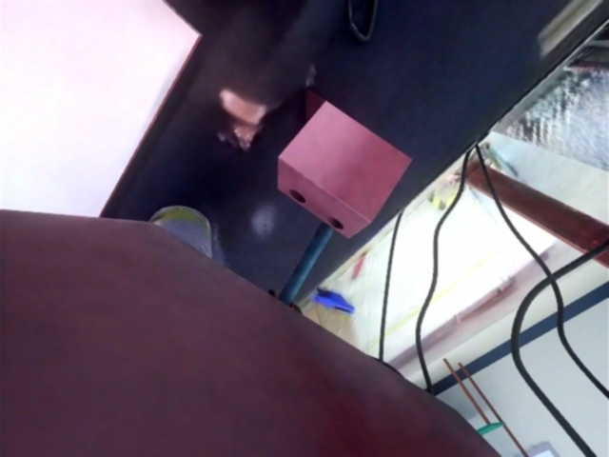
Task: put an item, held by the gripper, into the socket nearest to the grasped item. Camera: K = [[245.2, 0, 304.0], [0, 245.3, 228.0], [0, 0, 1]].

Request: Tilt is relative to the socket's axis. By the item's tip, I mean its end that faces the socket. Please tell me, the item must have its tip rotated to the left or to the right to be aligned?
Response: To the right.
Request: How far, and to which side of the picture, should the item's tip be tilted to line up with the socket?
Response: 4° to the right
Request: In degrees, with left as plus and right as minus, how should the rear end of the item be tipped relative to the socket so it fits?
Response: +4°
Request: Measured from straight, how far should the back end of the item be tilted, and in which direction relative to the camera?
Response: 5°, away from the camera
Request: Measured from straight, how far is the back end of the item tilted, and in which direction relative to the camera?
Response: 5°, toward the camera
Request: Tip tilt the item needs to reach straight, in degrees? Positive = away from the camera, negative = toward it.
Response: -5°
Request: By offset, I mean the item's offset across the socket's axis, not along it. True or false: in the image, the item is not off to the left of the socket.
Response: False
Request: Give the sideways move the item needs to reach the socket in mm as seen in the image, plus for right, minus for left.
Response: +3.0 mm
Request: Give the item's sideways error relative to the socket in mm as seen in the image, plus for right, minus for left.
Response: -3.0 mm
